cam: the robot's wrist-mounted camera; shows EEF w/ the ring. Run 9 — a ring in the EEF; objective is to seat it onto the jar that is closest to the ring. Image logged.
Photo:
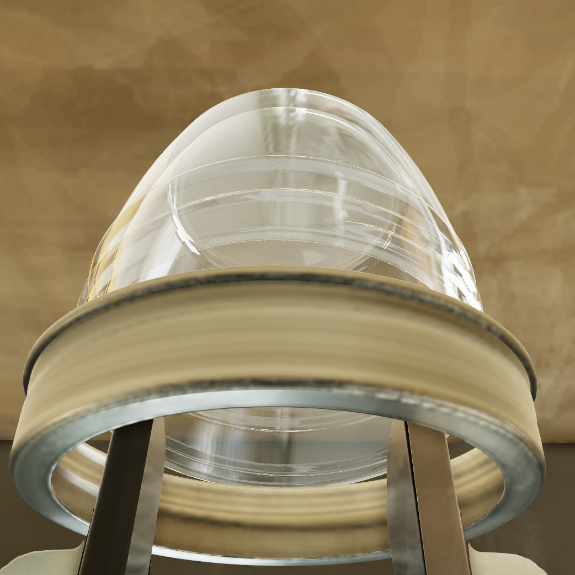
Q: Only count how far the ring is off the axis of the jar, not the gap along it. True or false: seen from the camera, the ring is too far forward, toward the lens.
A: True
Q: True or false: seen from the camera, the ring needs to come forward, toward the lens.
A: False
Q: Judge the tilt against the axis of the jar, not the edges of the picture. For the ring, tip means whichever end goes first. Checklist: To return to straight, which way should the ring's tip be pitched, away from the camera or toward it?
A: The tip should be pitched 11° away from the camera.
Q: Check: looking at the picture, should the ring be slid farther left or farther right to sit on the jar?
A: Farther left
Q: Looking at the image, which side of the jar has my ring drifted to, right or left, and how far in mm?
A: Right, 0.6 mm
